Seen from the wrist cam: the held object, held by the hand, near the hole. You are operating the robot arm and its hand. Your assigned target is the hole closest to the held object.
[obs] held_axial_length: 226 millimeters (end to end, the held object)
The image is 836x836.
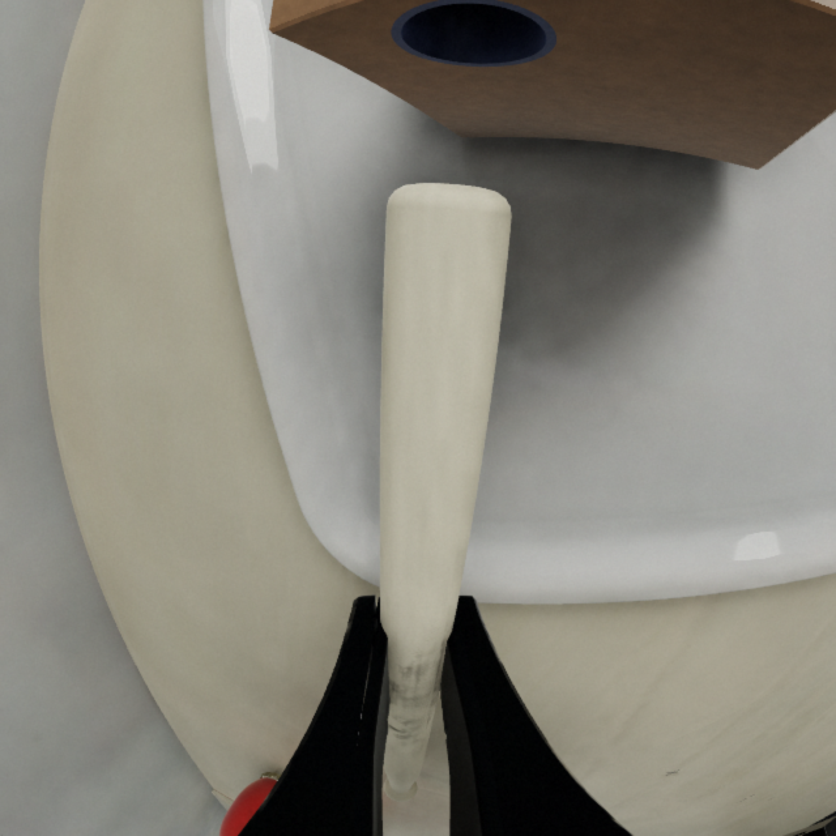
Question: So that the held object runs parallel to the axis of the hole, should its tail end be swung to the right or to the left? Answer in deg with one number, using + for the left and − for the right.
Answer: -1
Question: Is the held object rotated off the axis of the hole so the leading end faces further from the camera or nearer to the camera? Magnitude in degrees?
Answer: Nearer, 4 degrees
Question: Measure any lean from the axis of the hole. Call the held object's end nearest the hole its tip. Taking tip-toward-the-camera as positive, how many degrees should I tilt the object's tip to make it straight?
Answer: -4 degrees
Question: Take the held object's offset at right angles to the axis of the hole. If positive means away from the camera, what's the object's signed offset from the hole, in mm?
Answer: +3 mm
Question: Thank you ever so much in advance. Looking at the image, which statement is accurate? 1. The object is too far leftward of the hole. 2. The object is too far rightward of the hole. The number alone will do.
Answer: 1
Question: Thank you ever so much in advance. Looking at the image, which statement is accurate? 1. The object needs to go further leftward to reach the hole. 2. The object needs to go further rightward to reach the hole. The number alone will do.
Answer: 2
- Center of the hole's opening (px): (473, 37)
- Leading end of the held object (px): (450, 186)
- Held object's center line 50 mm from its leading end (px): (424, 532)
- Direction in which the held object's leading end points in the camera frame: [0.05, -0.89, -0.45]
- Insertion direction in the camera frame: [0.05, -0.92, -0.38]
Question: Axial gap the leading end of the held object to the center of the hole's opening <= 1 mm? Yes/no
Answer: No
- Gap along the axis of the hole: 19 mm
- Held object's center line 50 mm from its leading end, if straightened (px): (426, 547)
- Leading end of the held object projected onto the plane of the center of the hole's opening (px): (456, 46)
